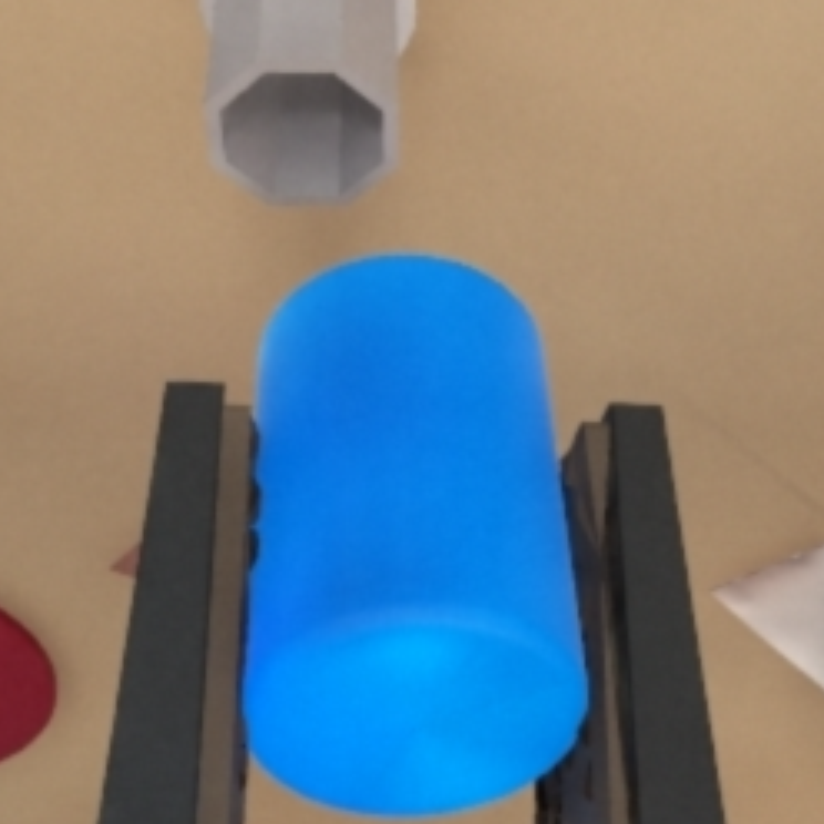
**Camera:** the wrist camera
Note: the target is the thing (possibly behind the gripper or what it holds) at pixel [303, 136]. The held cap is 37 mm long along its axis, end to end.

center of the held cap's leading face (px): (402, 363)
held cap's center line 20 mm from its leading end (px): (409, 539)
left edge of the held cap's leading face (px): (258, 362)
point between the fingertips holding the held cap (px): (403, 480)
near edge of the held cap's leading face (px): (406, 251)
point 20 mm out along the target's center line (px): (297, 289)
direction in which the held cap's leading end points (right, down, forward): [-0.10, -0.68, 0.72]
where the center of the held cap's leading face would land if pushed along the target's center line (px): (398, 162)
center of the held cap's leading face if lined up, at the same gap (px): (295, 338)
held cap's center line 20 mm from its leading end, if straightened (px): (405, 556)
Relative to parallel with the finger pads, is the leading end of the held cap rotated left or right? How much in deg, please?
right, 0.1°
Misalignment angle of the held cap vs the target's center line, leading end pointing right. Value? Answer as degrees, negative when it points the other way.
-0.6
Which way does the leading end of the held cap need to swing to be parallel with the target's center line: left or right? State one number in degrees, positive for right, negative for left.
+0.6
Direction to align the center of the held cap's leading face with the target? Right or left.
left
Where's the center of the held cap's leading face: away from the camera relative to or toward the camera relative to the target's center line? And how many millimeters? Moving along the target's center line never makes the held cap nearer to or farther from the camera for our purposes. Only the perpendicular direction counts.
away, 3 mm
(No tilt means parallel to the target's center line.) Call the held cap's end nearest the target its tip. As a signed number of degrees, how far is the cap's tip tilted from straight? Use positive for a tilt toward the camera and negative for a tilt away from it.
-5.8°
